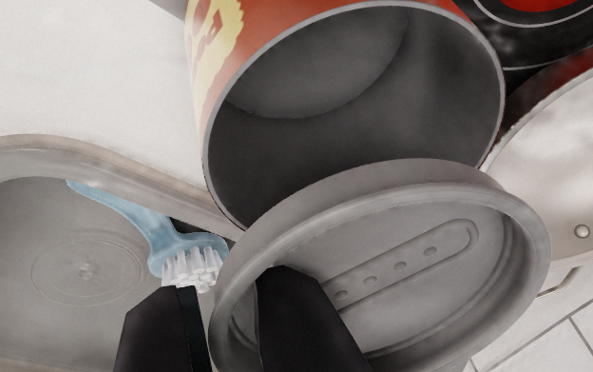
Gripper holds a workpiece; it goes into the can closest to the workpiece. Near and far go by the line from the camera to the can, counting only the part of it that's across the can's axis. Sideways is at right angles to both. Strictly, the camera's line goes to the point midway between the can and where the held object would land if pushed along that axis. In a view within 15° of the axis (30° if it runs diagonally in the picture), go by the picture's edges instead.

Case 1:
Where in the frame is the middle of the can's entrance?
x=357, y=147
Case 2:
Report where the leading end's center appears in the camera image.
x=367, y=274
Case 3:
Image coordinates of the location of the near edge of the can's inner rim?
x=310, y=23
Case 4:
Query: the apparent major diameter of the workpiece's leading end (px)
314 px
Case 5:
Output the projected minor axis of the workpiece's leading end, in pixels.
182 px
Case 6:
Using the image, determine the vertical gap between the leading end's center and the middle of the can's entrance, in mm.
22.1 mm
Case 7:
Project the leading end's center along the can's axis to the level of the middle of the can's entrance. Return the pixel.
x=338, y=198
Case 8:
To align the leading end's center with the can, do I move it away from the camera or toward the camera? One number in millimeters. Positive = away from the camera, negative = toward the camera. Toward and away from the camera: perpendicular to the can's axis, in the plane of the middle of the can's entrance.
-12.3
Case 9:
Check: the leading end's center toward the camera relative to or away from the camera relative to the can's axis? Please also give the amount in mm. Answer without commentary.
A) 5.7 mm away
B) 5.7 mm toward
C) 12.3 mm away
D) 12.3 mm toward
C
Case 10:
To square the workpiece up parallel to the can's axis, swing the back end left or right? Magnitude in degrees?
left, 1°
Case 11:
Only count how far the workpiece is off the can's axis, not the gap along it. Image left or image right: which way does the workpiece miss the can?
Image left
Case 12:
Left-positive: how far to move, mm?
-8.3 mm
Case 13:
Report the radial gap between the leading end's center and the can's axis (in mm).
14.8 mm
